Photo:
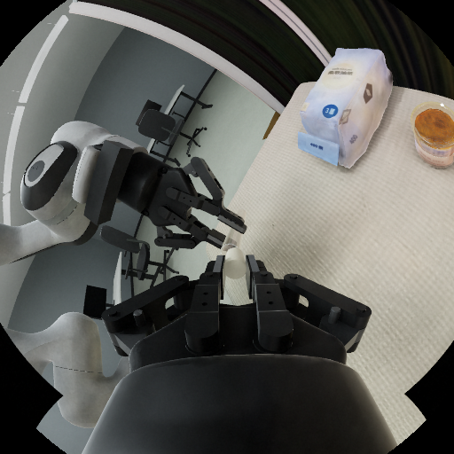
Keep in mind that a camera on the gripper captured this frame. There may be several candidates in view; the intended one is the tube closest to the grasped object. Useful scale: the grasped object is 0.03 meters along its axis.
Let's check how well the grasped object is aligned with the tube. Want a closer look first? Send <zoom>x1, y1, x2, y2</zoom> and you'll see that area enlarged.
<zoom>180, 200, 280, 300</zoom>
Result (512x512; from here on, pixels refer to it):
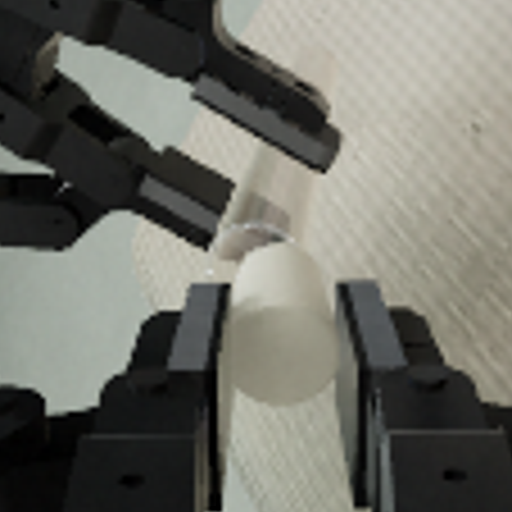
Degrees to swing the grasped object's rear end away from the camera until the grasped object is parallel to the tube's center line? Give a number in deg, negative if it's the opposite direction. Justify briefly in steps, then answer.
If it were straight, the grasped object would be seen about 25° from end-on
It's seen about 24° from end-on
Its rear end leans 25 - 24 = 1° nearer to the camera, so its leading end points further from the camera
So: 1
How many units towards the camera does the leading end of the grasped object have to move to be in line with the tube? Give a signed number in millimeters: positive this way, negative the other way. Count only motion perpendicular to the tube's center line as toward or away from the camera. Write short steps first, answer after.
Leading end at (279, 281), tube at (255, 271)
Gap along the axis ≈ 6.2 mm
Pushed straight in, it lands at (282, 268)
Its miss has a component of 9.9 px nearer to the camera
Scale that way ≈ 4.7 px/mm
Offset = 9.9 / 4.7 = 2.1 mm
So: -2.1
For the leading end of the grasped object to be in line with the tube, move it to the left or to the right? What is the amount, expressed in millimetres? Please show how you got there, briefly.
Leading end at (279, 281), tube at (255, 271)
Gap along the axis ≈ 6.2 mm
Pushed straight in, it lands at (282, 268)
Its miss has a component of 25.5 px to the right
Scale that way ≈ 5.12 px/mm
Offset = 25.5 / 5.12 = 5.0 mm
So: left, 5.0 mm
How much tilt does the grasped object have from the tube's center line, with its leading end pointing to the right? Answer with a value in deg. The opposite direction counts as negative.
-6
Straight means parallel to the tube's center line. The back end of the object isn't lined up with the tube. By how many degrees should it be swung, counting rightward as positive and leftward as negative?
-6°
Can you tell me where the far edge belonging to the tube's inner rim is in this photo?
(245, 311)
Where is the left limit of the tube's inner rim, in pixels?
(211, 259)
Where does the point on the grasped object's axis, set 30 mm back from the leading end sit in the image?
(281, 357)
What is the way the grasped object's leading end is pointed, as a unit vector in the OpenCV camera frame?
[0.02, -0.27, 0.96]
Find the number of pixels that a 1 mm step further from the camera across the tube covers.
4.7
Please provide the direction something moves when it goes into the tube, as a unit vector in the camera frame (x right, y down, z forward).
[0.13, -0.27, 0.95]
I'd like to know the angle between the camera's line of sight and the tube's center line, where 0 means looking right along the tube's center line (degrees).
24°
